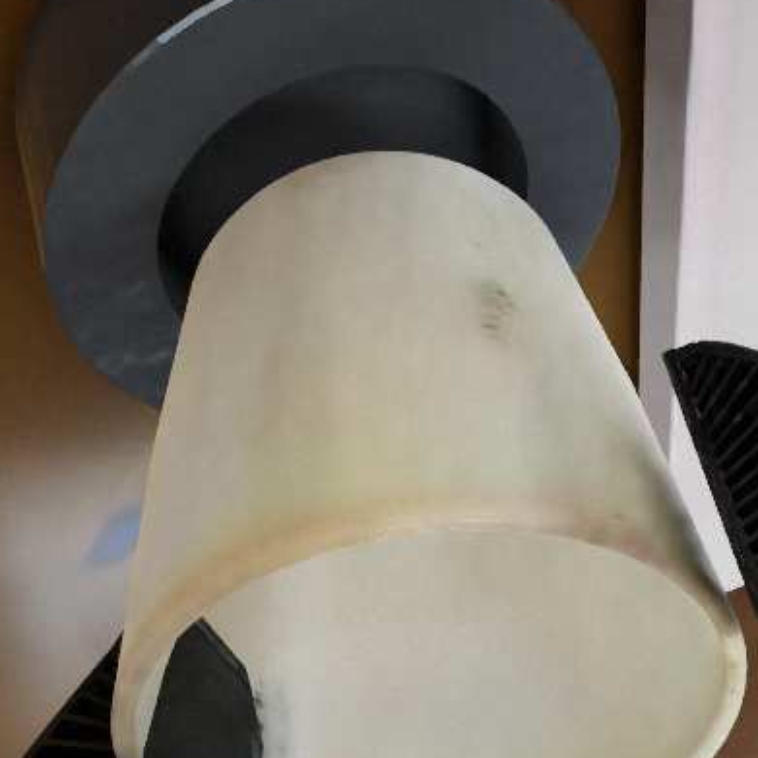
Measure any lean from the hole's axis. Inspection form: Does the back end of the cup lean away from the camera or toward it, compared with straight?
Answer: The back end leans 10° toward the camera.

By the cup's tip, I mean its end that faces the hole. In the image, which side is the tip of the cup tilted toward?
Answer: Right
